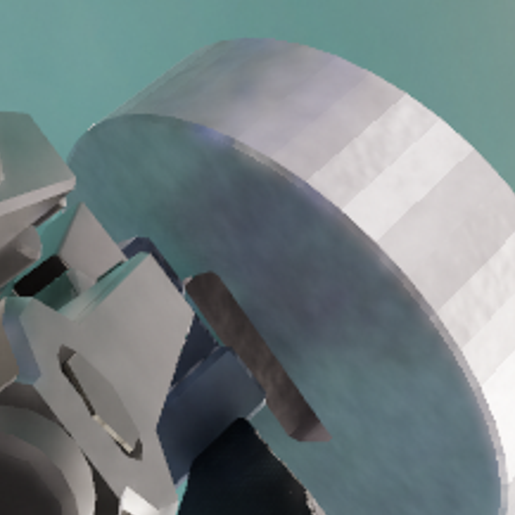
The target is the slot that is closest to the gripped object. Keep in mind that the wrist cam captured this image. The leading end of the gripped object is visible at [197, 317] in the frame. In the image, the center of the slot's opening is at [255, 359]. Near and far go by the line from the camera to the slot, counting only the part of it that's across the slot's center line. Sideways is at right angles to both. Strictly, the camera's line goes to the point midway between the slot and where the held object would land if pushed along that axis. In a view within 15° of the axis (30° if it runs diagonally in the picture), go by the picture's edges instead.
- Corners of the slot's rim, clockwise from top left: [178, 280], [214, 270], [334, 441], [293, 442]
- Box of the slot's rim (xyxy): [178, 270, 334, 442]
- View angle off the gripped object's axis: 71 degrees
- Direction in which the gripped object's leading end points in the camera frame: [0.72, -0.62, 0.31]
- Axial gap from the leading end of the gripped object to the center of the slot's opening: 4.0 mm
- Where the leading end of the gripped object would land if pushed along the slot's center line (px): [215, 301]
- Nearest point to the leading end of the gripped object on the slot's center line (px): [237, 376]

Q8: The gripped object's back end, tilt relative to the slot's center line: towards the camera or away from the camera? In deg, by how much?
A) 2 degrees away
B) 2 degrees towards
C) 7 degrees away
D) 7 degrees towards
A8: C
